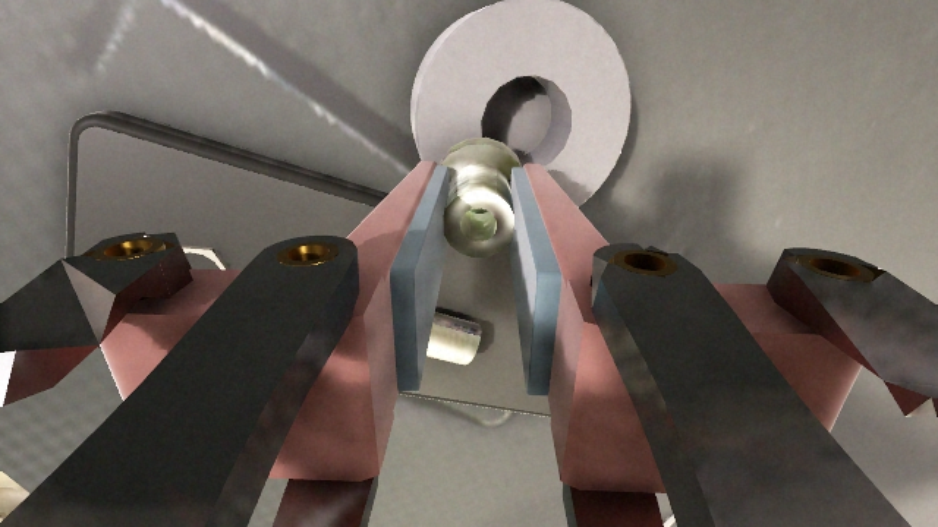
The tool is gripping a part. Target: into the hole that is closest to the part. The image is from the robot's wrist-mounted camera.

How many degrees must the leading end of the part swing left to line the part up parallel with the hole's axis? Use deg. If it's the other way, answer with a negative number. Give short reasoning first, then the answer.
Leading end at (480, 181)
20 mm back along its center line: (479, 211)
If it were straight, that would be at (496, 205)
The difference has a component of 16.8 px left
At about 4.26 px/mm, that's 16.8 / 4.26 = 3.9 mm
Its rear end leans asin(3.9 / 20) = 11° that way, so its leading end points right
Answer: +11

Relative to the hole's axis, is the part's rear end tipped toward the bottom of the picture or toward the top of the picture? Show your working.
Leading end at (480, 181)
20 mm back along its center line: (479, 211)
If it were straight, that would be at (496, 205)
The difference has a component of 5.2 px toward the bottom of the picture
At about 4.12 px/mm, that's 5.2 / 4.12 = 1.3 mm
Its rear end leans asin(1.3 / 20) = 4° that way, so its leading end points toward the top of the picture
Answer: Down

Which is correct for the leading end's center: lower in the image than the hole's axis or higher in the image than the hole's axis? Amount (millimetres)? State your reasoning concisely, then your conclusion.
Leading end at (480, 181), hole at (527, 126)
Gap along the axis ≈ 2.8 mm
Pushed straight in, it lands at (478, 179)
Its miss has a component of 51.2 px toward the bottom of the picture
Scale that way ≈ 3.72 px/mm
Offset = 51.2 / 3.72 = 13.8 mm
Answer: Lower, 13.8 mm

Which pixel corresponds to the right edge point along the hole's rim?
(572, 124)

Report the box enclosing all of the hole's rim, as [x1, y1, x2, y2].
[480, 75, 571, 172]

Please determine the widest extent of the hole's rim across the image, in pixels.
99 px

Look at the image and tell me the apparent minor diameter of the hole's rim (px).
88 px
